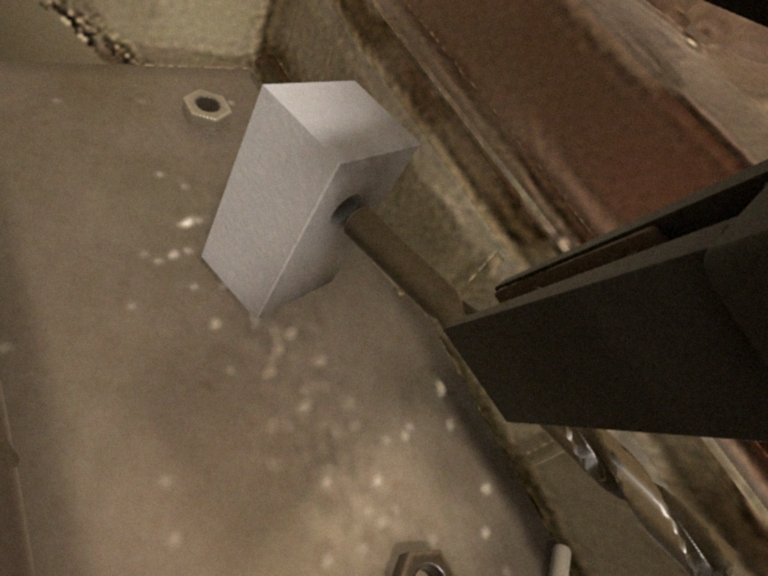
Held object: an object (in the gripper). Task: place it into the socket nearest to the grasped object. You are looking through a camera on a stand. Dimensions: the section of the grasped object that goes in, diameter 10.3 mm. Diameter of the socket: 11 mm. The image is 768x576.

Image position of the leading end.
x=356, y=219

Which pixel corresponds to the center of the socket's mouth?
x=345, y=209

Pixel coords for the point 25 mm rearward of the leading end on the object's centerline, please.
x=416, y=278

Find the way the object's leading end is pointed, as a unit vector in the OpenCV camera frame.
[-0.67, -0.67, 0.32]

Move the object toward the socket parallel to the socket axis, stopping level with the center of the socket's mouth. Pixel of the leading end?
x=351, y=215

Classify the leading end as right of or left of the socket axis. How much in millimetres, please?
0 mm

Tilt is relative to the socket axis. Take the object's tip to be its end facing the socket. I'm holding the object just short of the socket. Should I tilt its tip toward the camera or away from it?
Toward the camera.

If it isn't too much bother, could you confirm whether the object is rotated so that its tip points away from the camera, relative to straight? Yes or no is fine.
Yes

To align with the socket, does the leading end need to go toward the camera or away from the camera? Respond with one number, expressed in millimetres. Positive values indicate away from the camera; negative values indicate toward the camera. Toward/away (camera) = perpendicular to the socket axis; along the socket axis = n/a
-6
